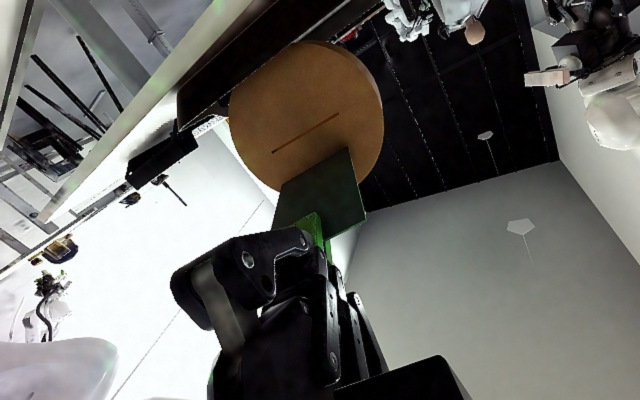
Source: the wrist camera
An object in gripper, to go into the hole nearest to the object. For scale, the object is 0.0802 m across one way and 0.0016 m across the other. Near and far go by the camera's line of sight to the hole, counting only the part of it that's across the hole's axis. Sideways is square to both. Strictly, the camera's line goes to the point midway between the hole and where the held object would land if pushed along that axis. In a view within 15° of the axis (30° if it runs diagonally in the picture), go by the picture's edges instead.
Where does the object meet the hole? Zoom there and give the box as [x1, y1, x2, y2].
[230, 90, 420, 280]
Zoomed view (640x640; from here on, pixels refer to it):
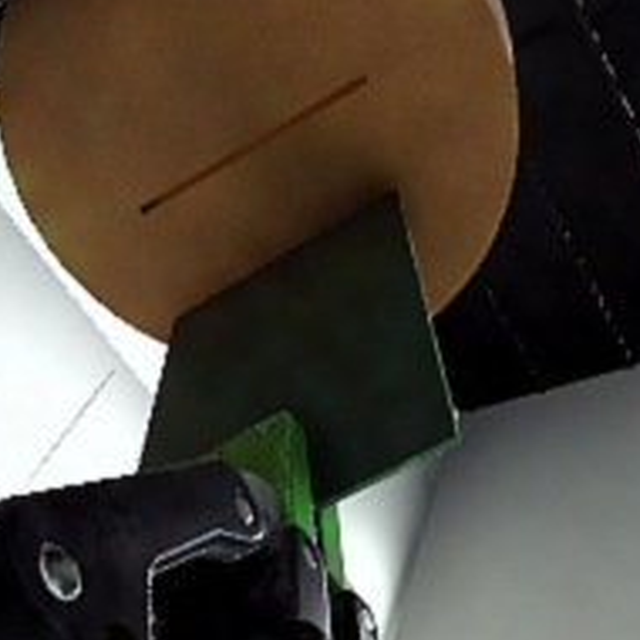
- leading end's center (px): x=282, y=257
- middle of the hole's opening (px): x=246, y=149
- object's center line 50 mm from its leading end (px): x=278, y=341
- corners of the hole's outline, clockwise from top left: x=138, y=208, x=364, y=73, x=368, y=81, x=143, y=215
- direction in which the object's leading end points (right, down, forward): [0.00, -0.54, 0.84]
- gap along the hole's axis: 6 mm
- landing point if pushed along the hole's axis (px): x=285, y=248
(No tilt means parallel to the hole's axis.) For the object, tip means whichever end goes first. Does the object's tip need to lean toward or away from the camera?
It needs to lean toward the camera.
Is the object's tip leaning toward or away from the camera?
It's leaning away from the camera.
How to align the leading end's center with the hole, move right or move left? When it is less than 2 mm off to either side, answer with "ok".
left
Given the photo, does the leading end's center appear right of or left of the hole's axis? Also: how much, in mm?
right, 24 mm
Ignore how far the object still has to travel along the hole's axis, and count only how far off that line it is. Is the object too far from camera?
Yes
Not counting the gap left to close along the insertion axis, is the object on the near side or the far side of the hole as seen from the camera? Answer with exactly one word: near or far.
far
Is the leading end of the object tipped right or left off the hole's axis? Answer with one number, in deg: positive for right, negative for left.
-8
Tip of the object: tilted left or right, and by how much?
Left by 8°
